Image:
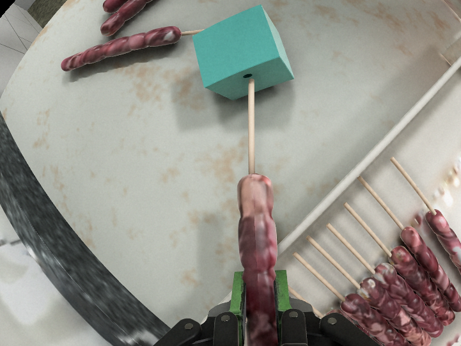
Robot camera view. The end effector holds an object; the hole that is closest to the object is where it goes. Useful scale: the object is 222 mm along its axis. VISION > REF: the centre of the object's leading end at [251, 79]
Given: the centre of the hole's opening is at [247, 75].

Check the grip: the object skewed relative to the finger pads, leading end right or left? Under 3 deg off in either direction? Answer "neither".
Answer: neither
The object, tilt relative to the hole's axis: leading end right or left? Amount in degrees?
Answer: right, 12 deg
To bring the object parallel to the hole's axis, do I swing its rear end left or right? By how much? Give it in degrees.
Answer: right, 12 deg
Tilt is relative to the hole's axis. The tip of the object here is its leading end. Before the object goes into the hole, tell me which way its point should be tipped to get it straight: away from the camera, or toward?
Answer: Toward
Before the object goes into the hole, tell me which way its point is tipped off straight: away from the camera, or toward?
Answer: Away
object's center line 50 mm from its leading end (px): [252, 141]
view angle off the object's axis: 54 deg
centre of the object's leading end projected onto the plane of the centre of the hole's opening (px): [250, 76]
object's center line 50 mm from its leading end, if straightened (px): [269, 142]
